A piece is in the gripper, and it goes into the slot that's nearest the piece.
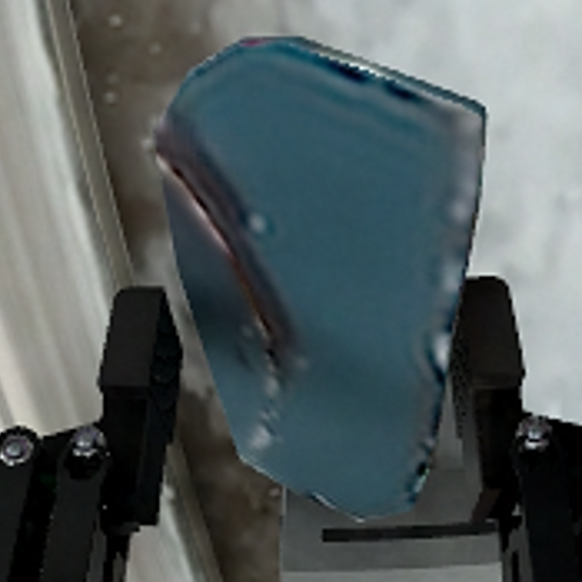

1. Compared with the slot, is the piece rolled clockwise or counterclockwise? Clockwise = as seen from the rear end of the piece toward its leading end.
Clockwise
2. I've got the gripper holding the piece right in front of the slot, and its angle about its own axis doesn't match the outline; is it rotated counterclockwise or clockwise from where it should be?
It's rotated 29° clockwise from where it should be.
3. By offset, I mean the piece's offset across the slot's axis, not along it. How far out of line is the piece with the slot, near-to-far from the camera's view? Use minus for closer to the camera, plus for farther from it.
+4 mm
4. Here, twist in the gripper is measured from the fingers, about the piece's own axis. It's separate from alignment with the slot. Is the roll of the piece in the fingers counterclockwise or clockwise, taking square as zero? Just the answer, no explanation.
Clockwise
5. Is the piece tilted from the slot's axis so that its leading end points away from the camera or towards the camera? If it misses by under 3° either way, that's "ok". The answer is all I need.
ok
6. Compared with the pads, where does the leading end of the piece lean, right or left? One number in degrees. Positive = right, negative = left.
-2
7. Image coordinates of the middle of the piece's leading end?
(316, 499)
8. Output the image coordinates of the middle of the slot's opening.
(419, 532)
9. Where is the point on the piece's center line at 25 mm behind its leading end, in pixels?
(317, 446)
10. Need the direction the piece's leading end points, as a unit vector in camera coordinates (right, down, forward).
[0.06, 0.75, 0.66]
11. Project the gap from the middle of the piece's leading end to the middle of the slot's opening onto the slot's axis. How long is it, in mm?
1 mm
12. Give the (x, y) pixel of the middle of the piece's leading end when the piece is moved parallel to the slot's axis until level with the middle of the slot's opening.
(316, 502)
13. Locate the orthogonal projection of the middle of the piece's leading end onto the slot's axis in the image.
(420, 530)
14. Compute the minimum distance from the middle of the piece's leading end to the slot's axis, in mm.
23
